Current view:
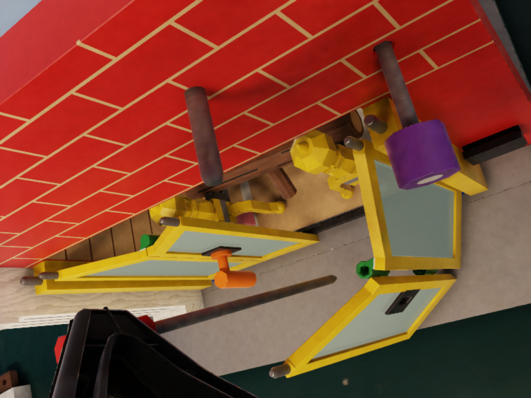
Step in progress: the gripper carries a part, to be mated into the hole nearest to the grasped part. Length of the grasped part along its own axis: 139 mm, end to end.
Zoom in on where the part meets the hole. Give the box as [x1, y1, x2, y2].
[280, 230, 380, 330]
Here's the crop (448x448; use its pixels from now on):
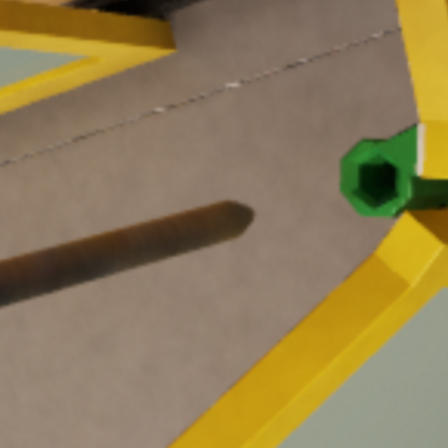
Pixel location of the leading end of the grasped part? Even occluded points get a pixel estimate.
[248, 214]
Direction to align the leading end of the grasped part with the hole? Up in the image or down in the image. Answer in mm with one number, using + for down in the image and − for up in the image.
-3.9
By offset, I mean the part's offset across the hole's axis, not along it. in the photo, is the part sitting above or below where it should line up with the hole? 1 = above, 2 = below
2
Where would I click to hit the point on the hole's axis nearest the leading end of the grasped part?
[273, 176]
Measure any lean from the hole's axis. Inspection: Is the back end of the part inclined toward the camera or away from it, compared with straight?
The back end is inclined 3° away from the camera.
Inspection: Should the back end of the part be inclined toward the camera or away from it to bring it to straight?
The back end should be inclined 3° toward the camera.
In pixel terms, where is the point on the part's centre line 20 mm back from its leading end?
[146, 242]
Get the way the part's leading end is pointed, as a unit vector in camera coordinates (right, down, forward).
[0.60, -0.02, 0.80]
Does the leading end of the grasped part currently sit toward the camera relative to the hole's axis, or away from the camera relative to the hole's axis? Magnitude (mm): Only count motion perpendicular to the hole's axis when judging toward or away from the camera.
2.8 mm away
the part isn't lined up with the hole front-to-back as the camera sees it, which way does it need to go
forward, toward the camera
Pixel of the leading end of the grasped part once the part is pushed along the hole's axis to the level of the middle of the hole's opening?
[352, 213]
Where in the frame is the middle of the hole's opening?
[375, 177]
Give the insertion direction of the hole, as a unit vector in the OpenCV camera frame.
[0.56, 0.12, 0.82]
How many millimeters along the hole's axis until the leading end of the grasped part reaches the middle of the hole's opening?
25.5 mm
